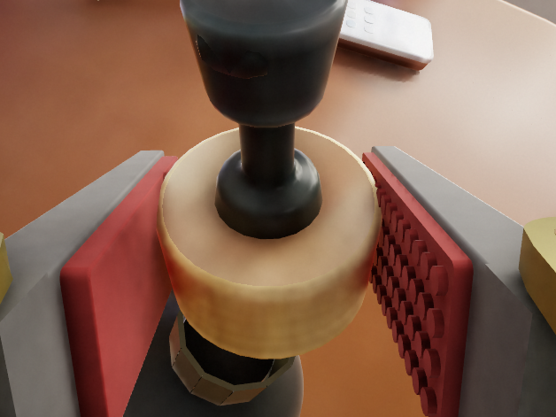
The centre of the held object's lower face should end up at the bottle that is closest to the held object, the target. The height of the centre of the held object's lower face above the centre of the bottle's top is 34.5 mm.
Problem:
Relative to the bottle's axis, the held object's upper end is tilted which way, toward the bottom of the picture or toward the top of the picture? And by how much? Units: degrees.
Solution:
10 deg up
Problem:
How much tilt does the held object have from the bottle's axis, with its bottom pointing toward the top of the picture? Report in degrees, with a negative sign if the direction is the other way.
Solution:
-10
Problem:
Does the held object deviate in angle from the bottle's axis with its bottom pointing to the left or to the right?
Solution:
Right
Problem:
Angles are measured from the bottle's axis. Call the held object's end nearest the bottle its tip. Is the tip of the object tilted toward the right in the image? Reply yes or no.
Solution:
yes
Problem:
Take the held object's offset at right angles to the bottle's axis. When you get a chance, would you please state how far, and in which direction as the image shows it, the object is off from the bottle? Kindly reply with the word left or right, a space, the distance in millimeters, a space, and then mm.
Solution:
left 2 mm
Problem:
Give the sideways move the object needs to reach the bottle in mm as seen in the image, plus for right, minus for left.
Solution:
+2 mm
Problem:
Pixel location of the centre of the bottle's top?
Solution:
[240, 325]
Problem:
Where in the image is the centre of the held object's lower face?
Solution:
[270, 271]
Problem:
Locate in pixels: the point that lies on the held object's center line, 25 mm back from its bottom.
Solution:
[268, 184]
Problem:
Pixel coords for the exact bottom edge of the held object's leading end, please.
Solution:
[269, 362]
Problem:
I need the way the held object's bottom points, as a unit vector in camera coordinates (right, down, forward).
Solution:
[0.01, 0.64, 0.77]
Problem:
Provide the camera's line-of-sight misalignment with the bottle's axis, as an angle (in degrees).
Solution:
22
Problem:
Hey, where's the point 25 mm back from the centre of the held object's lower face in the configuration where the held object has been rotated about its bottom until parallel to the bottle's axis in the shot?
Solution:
[312, 209]
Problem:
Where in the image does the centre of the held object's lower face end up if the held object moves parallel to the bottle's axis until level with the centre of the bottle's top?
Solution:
[233, 326]
